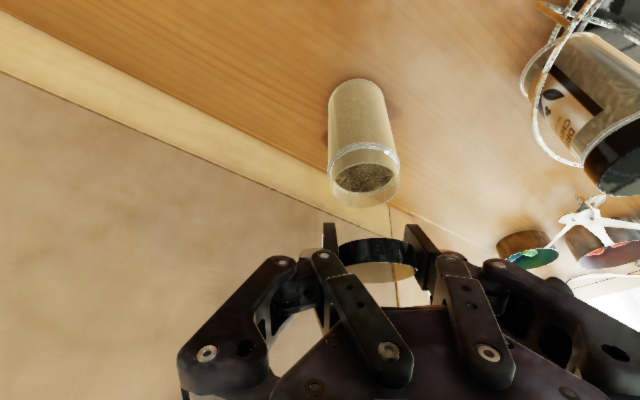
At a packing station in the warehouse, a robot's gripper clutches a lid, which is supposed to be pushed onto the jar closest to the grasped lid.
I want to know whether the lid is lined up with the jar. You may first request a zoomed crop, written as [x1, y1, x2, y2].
[280, 150, 450, 320]
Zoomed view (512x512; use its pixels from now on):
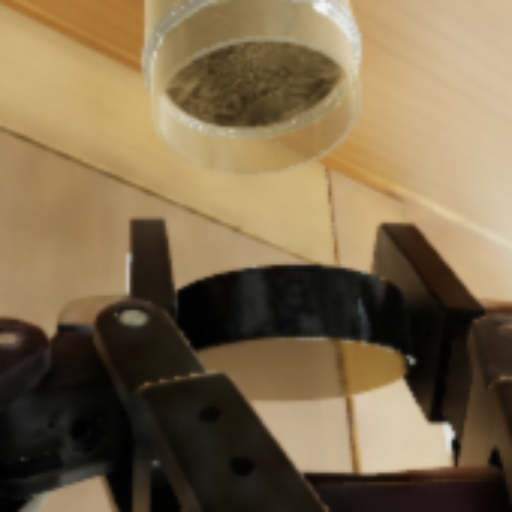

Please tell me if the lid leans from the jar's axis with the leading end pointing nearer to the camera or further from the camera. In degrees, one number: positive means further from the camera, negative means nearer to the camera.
-10

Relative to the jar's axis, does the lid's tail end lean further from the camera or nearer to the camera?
further

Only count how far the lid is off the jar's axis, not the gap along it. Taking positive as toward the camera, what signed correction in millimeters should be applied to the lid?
+23 mm

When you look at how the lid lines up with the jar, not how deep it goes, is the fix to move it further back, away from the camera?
No

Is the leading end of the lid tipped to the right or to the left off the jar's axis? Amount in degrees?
right, 1°

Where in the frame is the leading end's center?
(281, 309)

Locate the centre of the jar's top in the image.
(255, 113)

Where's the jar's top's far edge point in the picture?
(262, 176)

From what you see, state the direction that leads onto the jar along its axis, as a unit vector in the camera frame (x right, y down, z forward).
[0.03, -0.77, 0.64]

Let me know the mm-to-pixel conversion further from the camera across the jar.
3.5

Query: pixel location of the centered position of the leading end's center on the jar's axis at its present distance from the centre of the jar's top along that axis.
(269, 244)

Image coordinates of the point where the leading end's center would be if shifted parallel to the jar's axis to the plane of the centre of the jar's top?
(266, 183)
